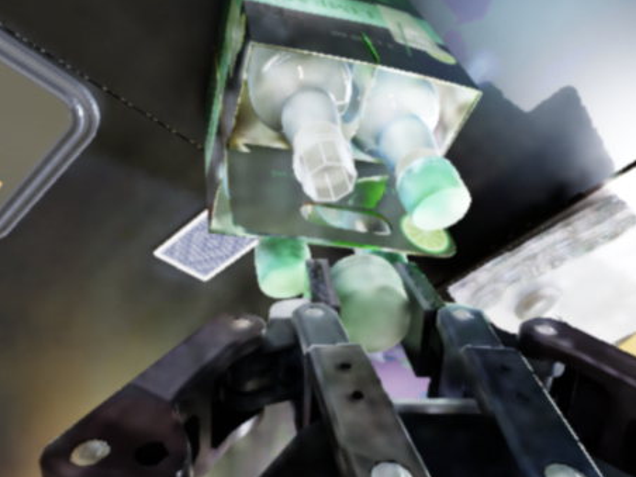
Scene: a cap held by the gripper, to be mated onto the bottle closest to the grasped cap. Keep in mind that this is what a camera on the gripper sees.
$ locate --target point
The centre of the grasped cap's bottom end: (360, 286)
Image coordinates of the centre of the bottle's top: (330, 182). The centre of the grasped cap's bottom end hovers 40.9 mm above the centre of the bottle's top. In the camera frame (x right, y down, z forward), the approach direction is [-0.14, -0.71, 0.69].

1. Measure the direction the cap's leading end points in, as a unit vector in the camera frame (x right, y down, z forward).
[-0.01, -0.42, 0.91]
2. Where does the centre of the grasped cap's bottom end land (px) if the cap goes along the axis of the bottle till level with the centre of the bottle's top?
(334, 203)
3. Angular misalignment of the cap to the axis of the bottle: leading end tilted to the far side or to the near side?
Far side
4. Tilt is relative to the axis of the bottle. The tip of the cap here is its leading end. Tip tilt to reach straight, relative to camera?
22° toward the camera.
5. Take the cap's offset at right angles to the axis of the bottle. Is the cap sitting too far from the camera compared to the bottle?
Yes
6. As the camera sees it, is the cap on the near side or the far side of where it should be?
the far side
